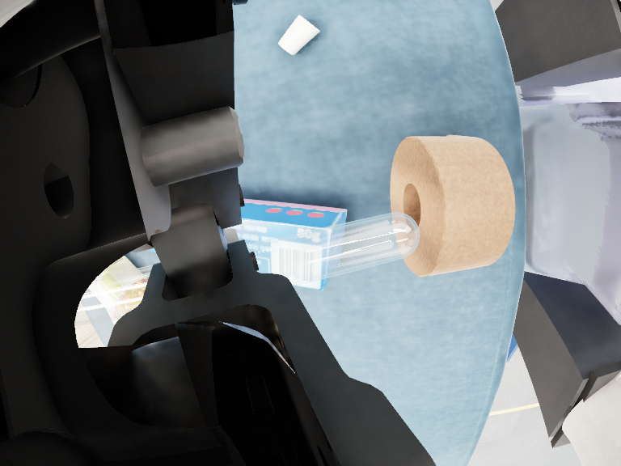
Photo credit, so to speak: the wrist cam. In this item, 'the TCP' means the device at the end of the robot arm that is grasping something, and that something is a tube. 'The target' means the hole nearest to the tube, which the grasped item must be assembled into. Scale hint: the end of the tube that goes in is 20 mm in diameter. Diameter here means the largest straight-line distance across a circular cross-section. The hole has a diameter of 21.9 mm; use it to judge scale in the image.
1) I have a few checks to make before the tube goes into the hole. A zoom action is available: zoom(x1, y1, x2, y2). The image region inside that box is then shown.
zoom(190, 100, 460, 370)
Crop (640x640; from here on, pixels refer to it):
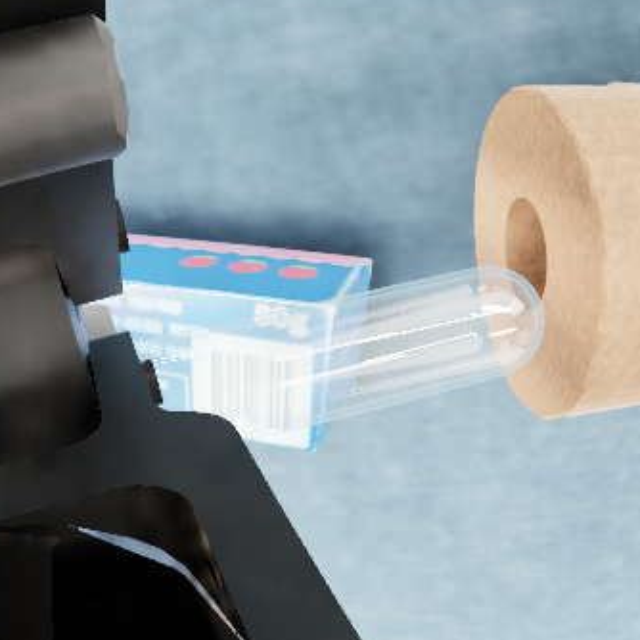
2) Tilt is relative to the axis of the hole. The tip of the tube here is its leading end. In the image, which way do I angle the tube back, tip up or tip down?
Tip down
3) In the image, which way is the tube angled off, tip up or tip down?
Tip up
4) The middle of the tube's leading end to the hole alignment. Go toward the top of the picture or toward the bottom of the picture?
Up
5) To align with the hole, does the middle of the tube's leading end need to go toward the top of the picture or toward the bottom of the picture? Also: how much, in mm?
11 mm up
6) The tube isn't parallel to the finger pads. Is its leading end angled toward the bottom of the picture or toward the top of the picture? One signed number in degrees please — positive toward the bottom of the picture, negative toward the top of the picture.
0
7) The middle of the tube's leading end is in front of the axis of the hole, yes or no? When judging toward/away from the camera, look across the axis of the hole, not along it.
Yes
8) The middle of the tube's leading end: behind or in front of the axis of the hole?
In front
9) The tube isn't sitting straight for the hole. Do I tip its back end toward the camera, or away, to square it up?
Away
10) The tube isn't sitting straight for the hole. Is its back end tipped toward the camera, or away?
Toward
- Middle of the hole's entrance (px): (524, 253)
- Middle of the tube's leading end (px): (536, 309)
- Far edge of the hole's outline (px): (505, 257)
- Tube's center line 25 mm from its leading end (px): (413, 340)
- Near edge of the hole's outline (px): (546, 249)
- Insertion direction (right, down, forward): [0.99, -0.10, 0.02]
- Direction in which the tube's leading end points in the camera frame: [0.97, -0.21, 0.13]
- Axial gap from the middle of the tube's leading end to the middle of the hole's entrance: 1 mm
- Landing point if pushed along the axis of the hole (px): (542, 309)
